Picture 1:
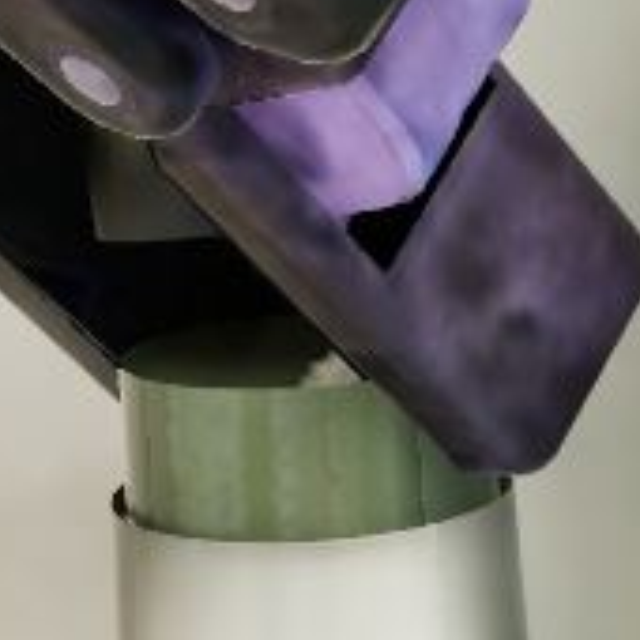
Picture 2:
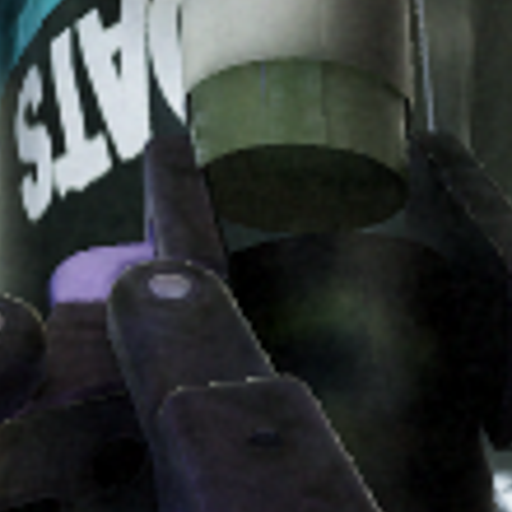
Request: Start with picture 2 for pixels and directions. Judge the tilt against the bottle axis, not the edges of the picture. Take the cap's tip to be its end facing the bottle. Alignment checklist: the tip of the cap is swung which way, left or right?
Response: left
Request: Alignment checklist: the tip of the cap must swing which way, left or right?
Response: right
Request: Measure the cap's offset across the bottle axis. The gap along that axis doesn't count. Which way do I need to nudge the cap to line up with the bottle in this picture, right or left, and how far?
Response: Left, 3 mm
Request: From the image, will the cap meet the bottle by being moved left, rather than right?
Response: Yes
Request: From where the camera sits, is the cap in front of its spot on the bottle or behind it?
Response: behind
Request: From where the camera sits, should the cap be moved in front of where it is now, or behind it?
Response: in front
